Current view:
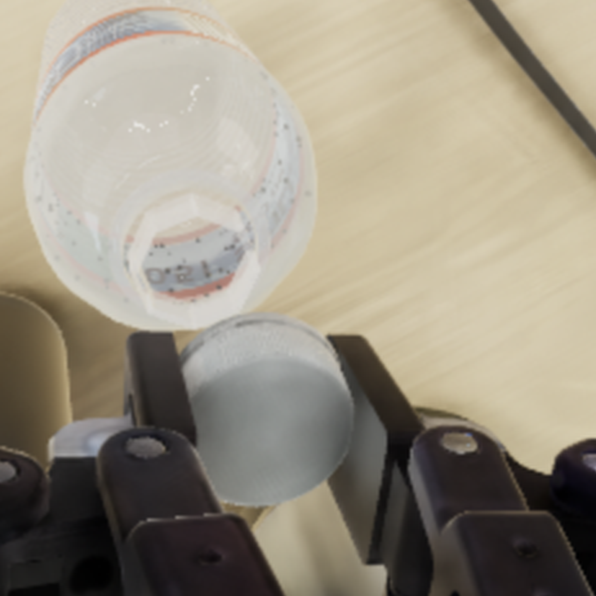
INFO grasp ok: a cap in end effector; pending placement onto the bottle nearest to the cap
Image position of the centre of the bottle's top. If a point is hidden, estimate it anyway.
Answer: (196, 271)

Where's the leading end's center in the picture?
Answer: (254, 393)

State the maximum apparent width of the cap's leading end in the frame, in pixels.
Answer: 181 px

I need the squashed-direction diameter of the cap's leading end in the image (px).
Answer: 154 px

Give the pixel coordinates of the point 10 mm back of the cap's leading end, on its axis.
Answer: (265, 427)

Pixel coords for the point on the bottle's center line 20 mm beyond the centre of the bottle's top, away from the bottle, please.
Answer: (209, 321)

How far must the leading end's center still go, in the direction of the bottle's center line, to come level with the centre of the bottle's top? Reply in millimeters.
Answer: 28 mm

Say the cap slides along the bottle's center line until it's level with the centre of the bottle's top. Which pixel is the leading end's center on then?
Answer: (230, 315)

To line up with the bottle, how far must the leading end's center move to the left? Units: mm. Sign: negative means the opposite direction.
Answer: 4

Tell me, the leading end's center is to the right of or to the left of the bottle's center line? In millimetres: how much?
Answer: right, 4 mm

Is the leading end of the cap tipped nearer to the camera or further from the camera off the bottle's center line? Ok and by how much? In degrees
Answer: further, 0.2 degrees

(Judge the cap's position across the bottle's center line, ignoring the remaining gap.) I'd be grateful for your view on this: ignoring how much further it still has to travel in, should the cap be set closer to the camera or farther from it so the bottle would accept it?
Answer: closer

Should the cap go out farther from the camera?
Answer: No
